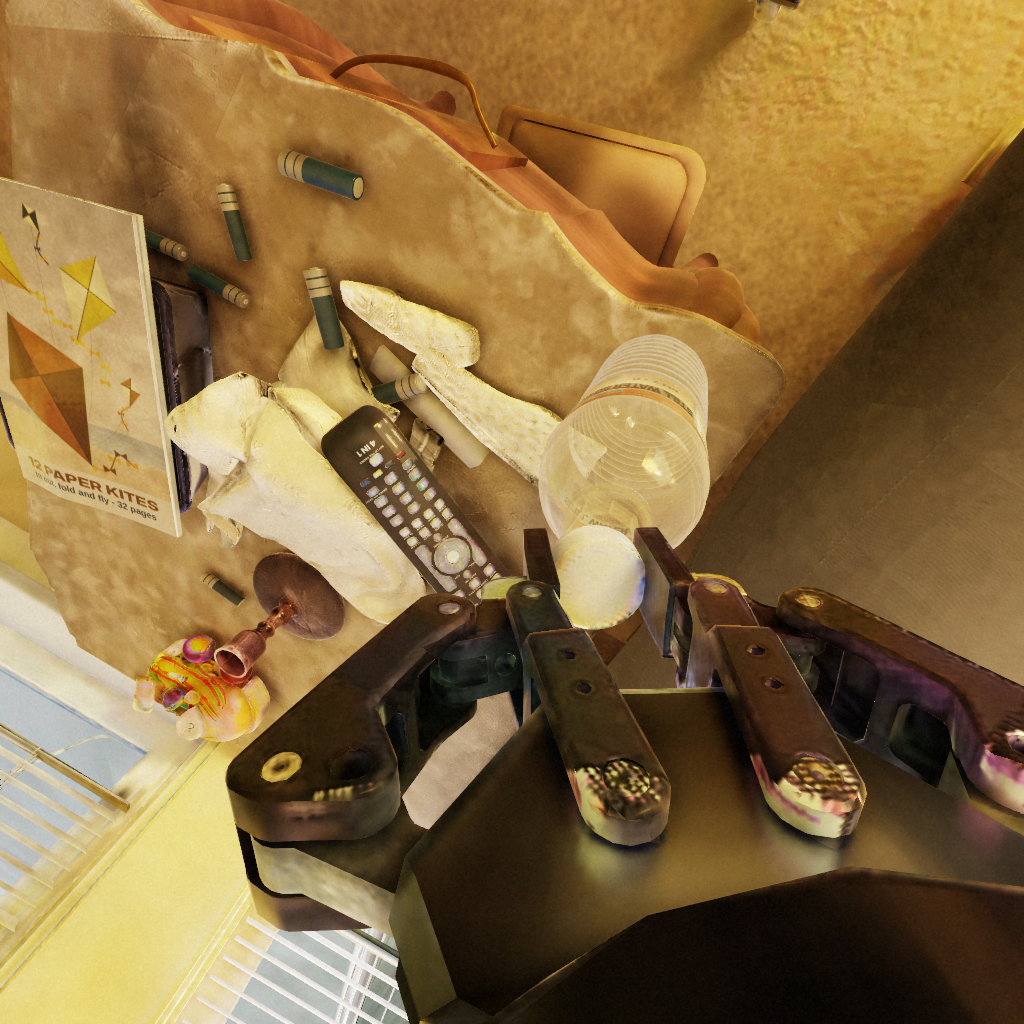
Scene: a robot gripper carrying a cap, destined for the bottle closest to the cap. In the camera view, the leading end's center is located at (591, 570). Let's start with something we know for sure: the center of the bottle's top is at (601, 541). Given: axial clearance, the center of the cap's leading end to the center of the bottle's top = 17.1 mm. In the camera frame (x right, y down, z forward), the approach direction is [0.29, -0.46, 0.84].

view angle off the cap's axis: 27.4 deg
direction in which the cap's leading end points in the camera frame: [-0.04, -0.34, 0.94]
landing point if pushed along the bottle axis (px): (600, 541)
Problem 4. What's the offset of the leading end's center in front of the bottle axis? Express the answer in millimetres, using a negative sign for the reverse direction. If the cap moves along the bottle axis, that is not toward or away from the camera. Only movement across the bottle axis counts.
0
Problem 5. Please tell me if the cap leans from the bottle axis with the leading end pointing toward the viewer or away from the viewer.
away
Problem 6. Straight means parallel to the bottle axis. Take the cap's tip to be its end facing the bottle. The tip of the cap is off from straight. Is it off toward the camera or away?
away
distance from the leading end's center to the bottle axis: 0 mm
